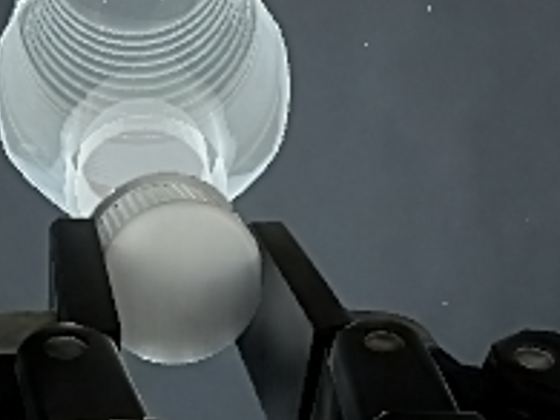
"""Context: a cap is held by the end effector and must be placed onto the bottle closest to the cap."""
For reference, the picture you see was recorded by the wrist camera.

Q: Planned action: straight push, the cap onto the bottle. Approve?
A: No. Swing the cap's rear end 10° left and 13° away from the camera, pivoting on its leading end. Shift the cap 2.8 mm left and 8.2 mm toward the camera. Then push it straight on.

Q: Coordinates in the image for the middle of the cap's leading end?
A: (162, 254)

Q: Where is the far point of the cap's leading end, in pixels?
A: (166, 334)

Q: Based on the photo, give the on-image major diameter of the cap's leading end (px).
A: 171

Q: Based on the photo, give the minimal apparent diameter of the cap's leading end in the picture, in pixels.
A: 160

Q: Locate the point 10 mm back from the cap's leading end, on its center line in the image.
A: (173, 273)

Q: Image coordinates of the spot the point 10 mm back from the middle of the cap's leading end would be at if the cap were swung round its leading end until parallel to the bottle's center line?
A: (163, 287)

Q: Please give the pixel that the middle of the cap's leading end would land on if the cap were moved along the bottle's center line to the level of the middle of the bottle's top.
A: (161, 236)
